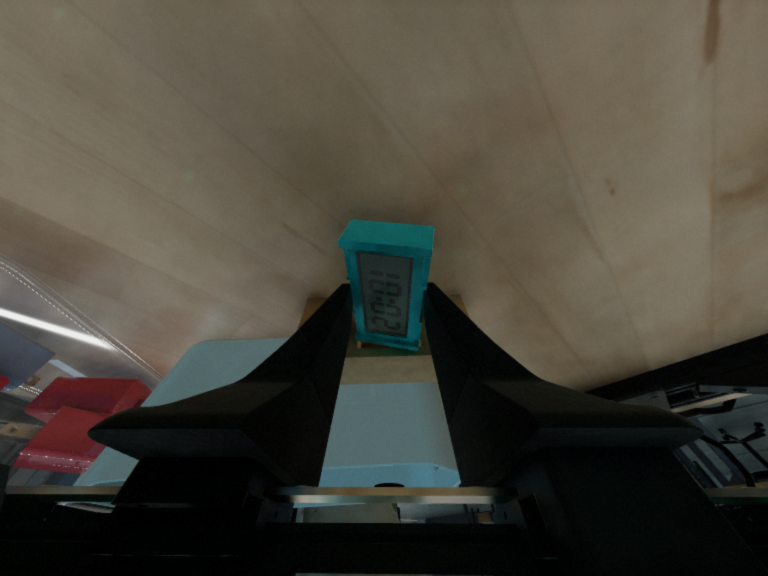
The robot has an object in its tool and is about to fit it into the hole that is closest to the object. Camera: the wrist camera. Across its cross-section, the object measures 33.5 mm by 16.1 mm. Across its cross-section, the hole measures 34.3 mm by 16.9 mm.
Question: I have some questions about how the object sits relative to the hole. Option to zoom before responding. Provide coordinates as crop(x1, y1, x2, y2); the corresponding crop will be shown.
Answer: crop(290, 180, 510, 400)
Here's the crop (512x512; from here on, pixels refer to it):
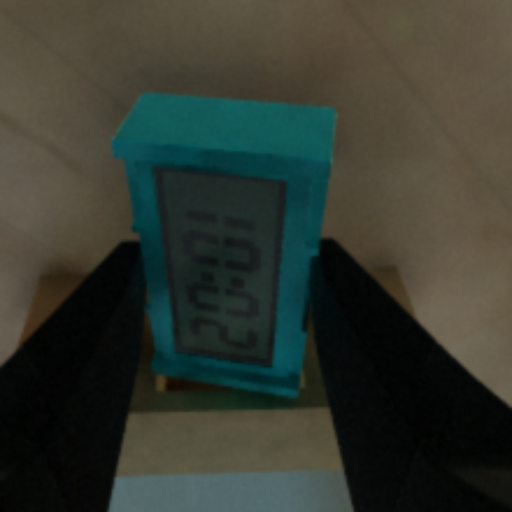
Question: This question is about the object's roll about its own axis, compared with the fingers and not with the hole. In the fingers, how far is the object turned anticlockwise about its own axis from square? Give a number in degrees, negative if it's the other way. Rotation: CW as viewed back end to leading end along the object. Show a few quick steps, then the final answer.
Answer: Across its leading end, its midline runs from (161, 346) to (301, 368)
Square in the fingers, that would run from (158, 358) to (301, 357)
So it's rolled about 11° clockwise
Final answer: -11
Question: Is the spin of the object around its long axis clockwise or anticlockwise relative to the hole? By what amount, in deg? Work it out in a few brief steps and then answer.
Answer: Across its leading end, its midline runs from (161, 346) to (301, 368)
Matched to the hole, that would run from (158, 360) to (300, 355)
So it's rolled about 13° clockwise
Final answer: Clockwise, 13°
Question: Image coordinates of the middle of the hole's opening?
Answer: (229, 359)
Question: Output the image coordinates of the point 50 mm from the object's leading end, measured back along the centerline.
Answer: (228, 185)
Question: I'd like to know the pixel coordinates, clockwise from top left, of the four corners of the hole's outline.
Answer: (159, 334), (296, 330), (306, 387), (155, 391)
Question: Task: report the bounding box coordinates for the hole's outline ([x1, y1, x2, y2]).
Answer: [155, 330, 306, 391]
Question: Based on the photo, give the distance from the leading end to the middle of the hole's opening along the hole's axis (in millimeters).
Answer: 1.9 mm
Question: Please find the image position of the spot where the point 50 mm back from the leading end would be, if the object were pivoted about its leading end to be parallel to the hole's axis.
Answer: (232, 180)
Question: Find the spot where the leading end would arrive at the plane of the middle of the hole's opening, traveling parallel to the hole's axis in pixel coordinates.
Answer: (229, 362)
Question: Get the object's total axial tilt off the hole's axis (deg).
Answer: 2°
